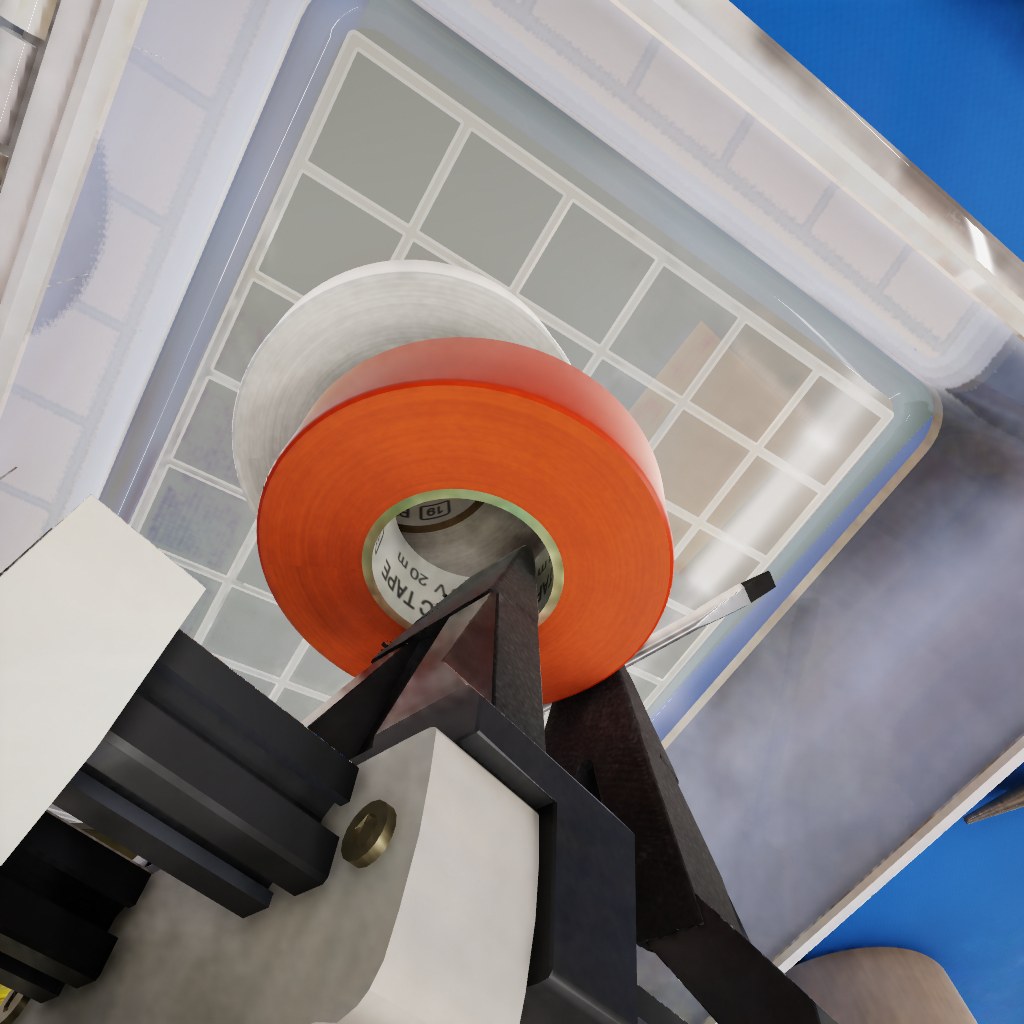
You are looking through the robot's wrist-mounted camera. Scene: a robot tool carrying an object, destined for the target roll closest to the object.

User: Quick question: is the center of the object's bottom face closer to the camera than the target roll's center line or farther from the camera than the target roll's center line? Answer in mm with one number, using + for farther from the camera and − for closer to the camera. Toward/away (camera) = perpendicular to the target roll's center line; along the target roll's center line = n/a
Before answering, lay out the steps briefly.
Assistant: Leading end at (474,515), target roll at (417,457)
Gap along the axis ≈ 11.3 mm
Pushed straight on, it lands at (470,491)
Its miss has a component of 38.2 px farther from the camera
Scale that way ≈ 4.36 px/mm
Offset = 38.2 / 4.36 = 8.8 mm
Answer: 8.8

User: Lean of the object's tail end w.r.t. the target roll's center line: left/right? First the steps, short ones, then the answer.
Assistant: Leading end at (474,515)
10 mm back along its center line: (468,545)
If it were straight, that would be at (478,539)
The difference has a component of 10.6 px left
At about 5.33 px/mm, that's 10.6 / 5.33 = 2.0 mm
Its tail end leans asin(2.0 / 10) = 12° that way, so its leading end points right
Answer: left

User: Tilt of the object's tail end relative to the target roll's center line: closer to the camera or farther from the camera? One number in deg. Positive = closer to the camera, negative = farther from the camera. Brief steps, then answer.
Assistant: Leading end at (474,515)
10 mm back along its center line: (468,545)
If it were straight, that would be at (478,539)
The difference has a component of 5.8 px farther from the camera
At about 4.65 px/mm, that's 5.8 / 4.65 = 1.2 mm
Its tail end leans asin(1.2 / 10) = 7° that way, so its leading end points closer to the camera
Answer: -7
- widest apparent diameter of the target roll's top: 361 px
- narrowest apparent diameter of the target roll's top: 331 px
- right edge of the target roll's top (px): (593,442)
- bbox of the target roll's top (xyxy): [230, 272, 590, 604]
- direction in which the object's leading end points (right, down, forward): [0.07, -0.56, 0.82]
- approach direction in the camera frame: [-0.12, -0.45, 0.89]
